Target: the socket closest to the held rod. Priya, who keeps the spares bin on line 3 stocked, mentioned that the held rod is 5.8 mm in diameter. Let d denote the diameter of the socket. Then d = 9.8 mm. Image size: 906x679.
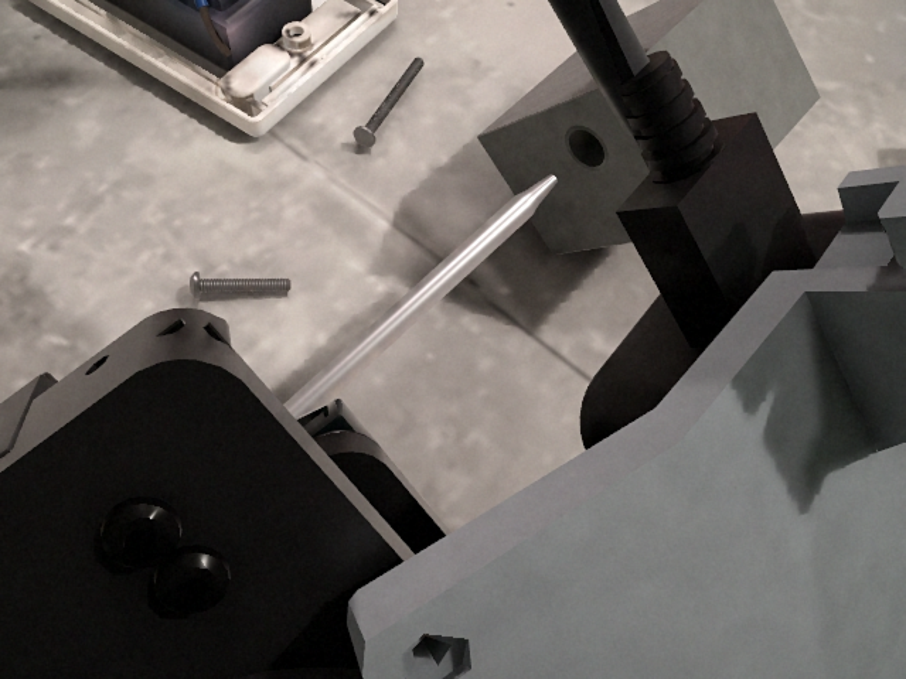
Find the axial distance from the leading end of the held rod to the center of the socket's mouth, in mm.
12

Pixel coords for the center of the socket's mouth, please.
x=586, y=148

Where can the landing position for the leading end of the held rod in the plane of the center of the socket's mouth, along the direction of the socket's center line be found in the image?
x=586, y=147

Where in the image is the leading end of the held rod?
x=553, y=178

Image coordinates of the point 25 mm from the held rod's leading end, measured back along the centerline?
x=475, y=249

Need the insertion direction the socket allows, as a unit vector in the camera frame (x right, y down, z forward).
[0.65, -0.64, 0.41]

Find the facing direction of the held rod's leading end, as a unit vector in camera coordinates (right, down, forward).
[0.70, -0.66, 0.27]

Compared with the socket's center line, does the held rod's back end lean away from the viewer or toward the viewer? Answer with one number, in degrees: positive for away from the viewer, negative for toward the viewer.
8.3

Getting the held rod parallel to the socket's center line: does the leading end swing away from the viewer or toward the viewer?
Away
